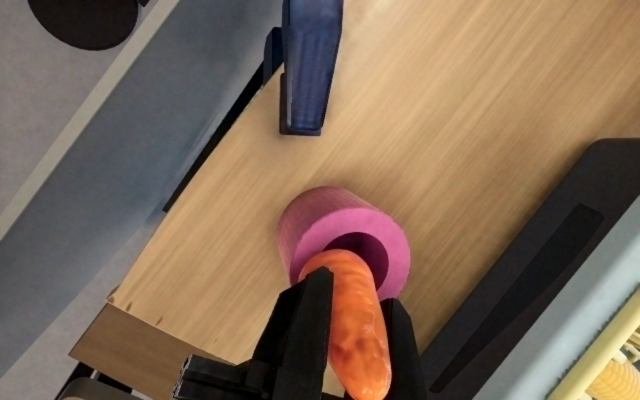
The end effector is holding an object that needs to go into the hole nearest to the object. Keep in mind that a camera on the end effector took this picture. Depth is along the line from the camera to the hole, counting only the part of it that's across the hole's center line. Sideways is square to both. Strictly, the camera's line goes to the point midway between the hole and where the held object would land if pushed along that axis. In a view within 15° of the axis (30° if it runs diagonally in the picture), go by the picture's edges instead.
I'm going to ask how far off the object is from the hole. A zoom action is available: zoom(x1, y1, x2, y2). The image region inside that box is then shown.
zoom(190, 130, 460, 400)
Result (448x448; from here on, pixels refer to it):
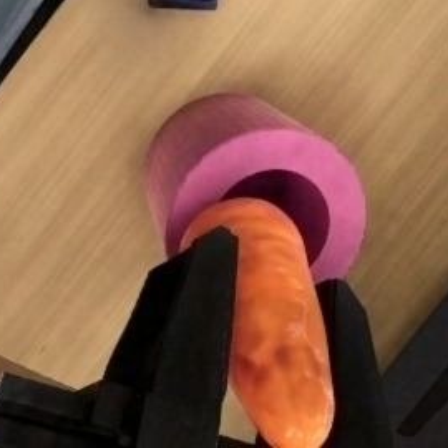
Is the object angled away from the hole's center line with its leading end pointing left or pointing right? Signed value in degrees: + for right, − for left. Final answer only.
8.3
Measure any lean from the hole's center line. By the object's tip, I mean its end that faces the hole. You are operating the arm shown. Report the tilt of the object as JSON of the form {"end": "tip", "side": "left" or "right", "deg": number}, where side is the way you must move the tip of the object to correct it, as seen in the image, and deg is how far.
{"end": "tip", "side": "left", "deg": 8.3}
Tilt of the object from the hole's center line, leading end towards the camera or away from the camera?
towards
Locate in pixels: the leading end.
x=236, y=245
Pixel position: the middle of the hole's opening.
x=270, y=230
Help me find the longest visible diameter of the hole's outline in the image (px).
129 px
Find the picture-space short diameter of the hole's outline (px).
112 px
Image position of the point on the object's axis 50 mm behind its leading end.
x=291, y=403
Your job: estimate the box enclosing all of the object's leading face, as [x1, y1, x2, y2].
[179, 194, 292, 291]
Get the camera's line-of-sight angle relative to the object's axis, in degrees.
38.0°
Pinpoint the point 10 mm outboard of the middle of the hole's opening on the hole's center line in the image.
x=283, y=246
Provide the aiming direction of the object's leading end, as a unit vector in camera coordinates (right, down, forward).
[-0.17, -0.38, 0.91]
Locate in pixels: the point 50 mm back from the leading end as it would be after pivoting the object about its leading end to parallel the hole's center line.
x=311, y=365
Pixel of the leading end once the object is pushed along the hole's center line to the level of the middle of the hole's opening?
x=234, y=241
